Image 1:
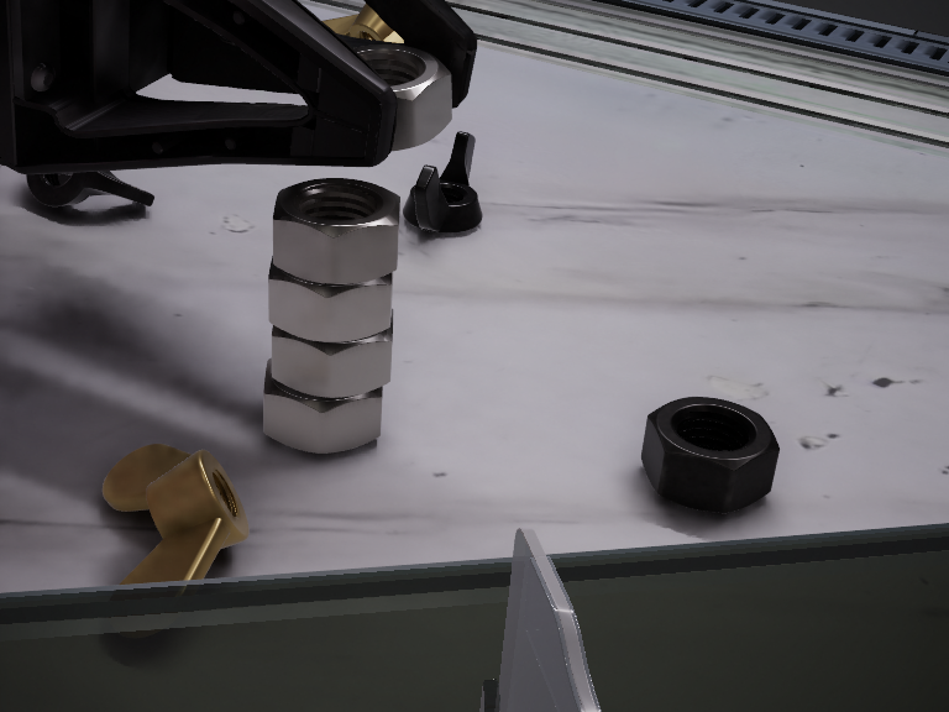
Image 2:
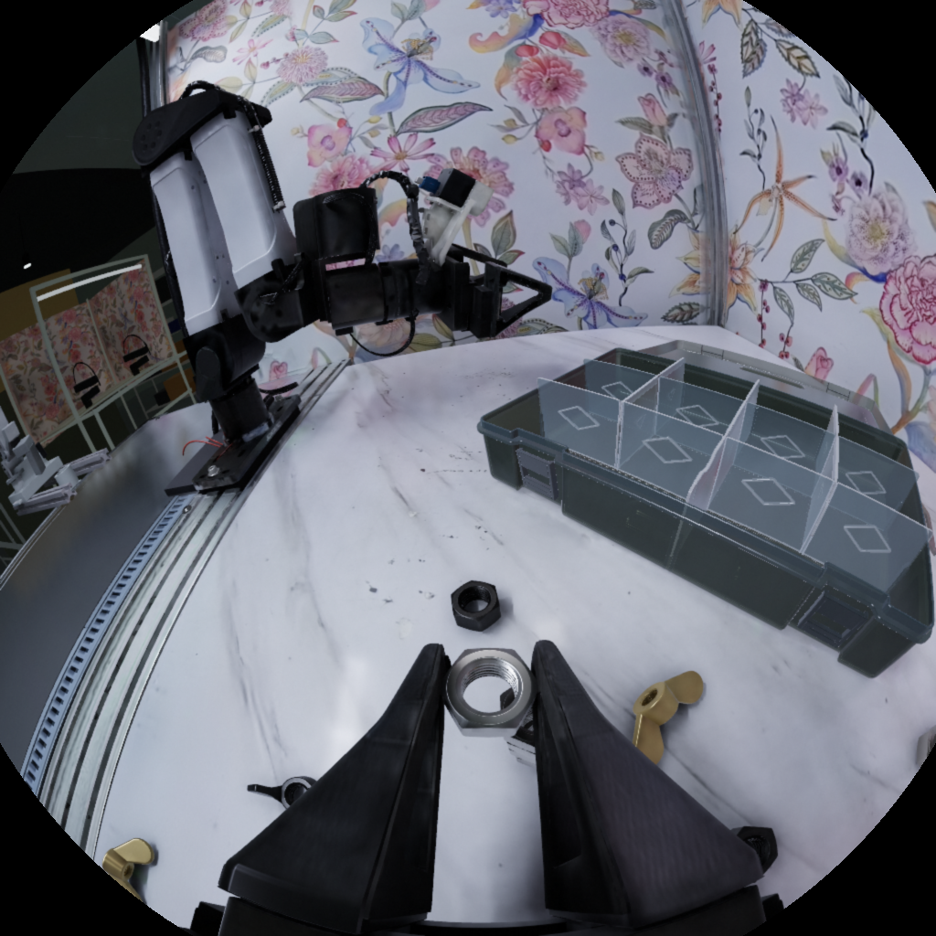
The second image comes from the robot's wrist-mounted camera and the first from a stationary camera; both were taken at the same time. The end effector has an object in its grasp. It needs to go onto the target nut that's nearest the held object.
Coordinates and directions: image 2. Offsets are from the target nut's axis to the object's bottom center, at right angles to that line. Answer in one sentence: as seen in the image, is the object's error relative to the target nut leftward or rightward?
Its error is leftward.
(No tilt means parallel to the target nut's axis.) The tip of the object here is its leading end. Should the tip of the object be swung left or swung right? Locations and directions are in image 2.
It should be swung right.
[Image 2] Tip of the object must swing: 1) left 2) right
2
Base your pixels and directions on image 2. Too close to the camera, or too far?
Too far.
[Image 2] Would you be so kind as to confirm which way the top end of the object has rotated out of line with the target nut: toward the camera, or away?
Toward
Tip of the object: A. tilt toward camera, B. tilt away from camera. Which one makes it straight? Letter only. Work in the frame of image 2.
A
